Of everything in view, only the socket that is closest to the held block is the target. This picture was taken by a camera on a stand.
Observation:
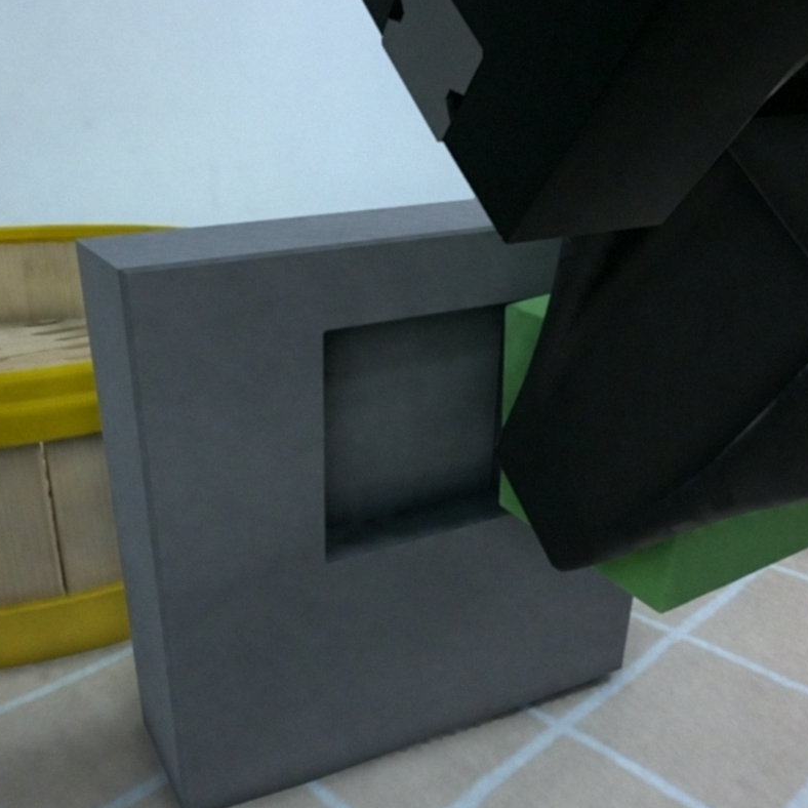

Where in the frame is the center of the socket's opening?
[433, 431]
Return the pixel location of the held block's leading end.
[588, 382]
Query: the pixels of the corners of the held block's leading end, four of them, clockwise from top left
[501, 305], [682, 255], [659, 445], [497, 505]
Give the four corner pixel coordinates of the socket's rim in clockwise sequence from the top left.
[320, 330], [544, 296], [524, 511], [325, 564]
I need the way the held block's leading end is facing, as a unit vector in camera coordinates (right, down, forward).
[-0.43, -0.41, 0.80]
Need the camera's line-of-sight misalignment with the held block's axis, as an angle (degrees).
48 degrees
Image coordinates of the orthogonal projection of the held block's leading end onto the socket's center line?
[463, 448]
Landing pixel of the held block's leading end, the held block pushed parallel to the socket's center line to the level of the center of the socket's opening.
[554, 369]
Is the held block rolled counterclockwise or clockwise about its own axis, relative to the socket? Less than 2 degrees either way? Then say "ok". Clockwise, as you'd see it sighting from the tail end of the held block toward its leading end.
Counterclockwise
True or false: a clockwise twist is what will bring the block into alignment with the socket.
True
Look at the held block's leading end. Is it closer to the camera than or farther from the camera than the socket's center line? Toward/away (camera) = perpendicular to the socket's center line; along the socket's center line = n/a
Farther
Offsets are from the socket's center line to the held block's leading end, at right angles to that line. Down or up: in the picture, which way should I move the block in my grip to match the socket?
down
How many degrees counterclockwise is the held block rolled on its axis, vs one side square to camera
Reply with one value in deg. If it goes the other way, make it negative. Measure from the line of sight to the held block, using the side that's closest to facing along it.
32
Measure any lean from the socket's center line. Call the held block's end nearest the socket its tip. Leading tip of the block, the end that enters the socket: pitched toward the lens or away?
Toward the lens
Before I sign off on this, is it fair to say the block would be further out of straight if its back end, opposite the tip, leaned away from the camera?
Yes
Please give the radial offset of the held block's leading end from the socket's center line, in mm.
24.3 mm
